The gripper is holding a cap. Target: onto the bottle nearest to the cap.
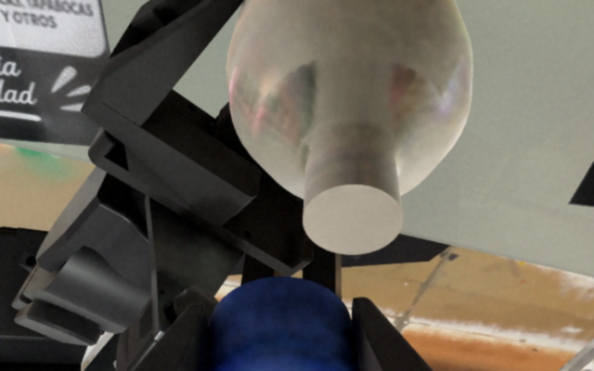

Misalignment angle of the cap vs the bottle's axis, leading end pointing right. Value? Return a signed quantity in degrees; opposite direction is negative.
-5
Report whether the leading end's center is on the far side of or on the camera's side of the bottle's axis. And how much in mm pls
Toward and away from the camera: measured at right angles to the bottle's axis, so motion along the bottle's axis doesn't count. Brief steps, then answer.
Leading end at (280, 331), bottle at (352, 221)
Gap along the axis ≈ 31.8 mm
Pushed straight on, it lands at (290, 217)
Its miss has a component of 3.0 px towards the camera
Scale that way ≈ 2.92 px/mm
Offset = 3.0 / 2.92 = 1.0 mm
=> 1.0 mm to the camera's side
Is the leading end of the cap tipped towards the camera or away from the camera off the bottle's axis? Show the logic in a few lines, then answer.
If it were straight, the cap would be seen about 57° from end-on
It's seen about 46° from end-on
Its rear end leans 57 - 46 = 11° towards the camera, so its leading end points away from the camera
=> Away
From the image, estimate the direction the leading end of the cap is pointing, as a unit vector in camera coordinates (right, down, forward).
[-0.04, -0.51, 0.86]
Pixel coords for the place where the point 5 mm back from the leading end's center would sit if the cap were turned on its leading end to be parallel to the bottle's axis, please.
(278, 353)
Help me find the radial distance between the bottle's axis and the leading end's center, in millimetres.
15.1
